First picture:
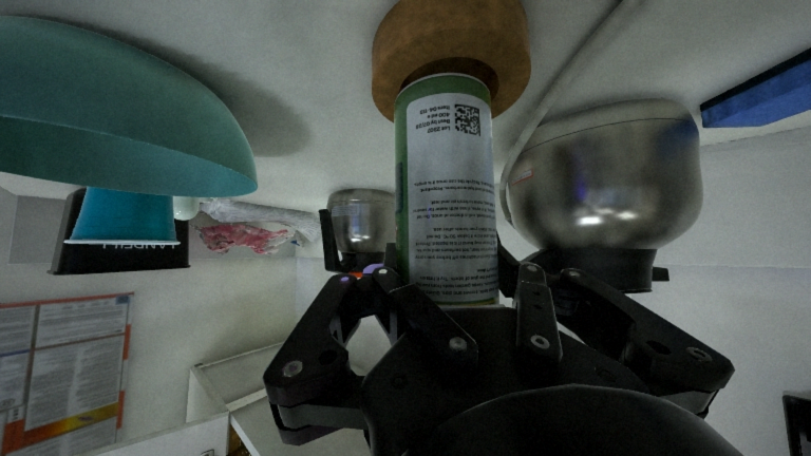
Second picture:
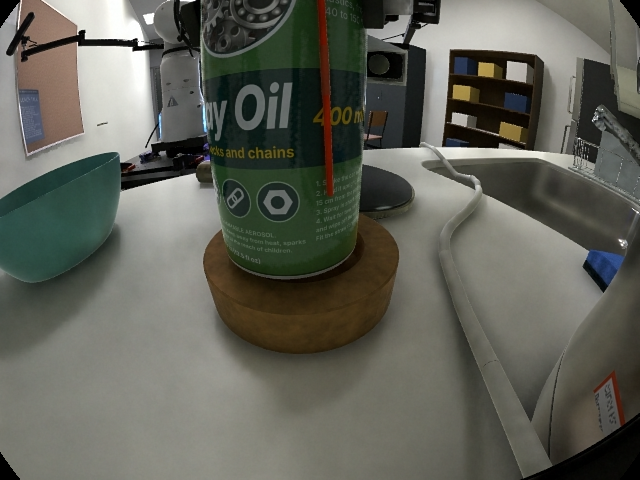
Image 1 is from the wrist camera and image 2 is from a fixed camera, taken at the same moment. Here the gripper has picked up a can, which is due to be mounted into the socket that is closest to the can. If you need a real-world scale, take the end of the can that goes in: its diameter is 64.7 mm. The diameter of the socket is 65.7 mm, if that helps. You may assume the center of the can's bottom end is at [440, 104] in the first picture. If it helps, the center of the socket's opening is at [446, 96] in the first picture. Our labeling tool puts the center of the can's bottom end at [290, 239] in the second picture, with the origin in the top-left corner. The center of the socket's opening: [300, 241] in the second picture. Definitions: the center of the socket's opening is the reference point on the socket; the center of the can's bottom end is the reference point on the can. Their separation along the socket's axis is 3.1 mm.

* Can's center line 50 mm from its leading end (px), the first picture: [442, 175]
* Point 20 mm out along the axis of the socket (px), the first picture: [447, 125]
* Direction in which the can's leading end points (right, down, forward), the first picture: [-0.01, -1.00, 0.08]
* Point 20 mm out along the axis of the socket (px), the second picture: [299, 205]
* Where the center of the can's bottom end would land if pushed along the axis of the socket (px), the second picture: [291, 244]
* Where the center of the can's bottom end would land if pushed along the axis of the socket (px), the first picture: [440, 100]
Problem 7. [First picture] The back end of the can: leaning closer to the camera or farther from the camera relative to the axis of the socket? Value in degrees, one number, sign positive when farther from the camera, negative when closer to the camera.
1.2
